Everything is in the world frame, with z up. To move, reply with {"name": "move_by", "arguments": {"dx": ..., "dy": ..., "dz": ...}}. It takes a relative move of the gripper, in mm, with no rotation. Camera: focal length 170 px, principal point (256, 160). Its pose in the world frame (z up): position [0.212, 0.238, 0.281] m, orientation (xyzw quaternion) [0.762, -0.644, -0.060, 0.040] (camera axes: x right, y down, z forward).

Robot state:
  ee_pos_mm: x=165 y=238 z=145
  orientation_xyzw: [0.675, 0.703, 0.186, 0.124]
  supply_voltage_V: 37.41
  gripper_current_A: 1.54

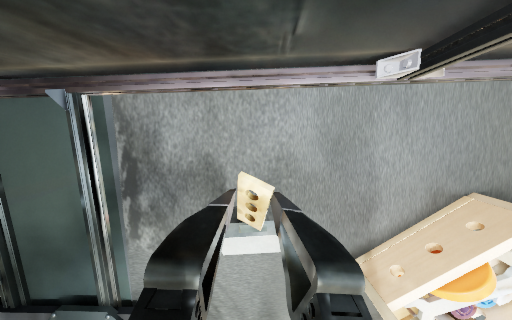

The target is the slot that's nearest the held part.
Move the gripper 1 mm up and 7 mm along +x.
{"name": "move_by", "arguments": {"dx": 7, "dy": 0, "dz": 1}}
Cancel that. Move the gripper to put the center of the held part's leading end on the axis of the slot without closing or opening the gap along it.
{"name": "move_by", "arguments": {"dx": 3, "dy": 0, "dz": -4}}
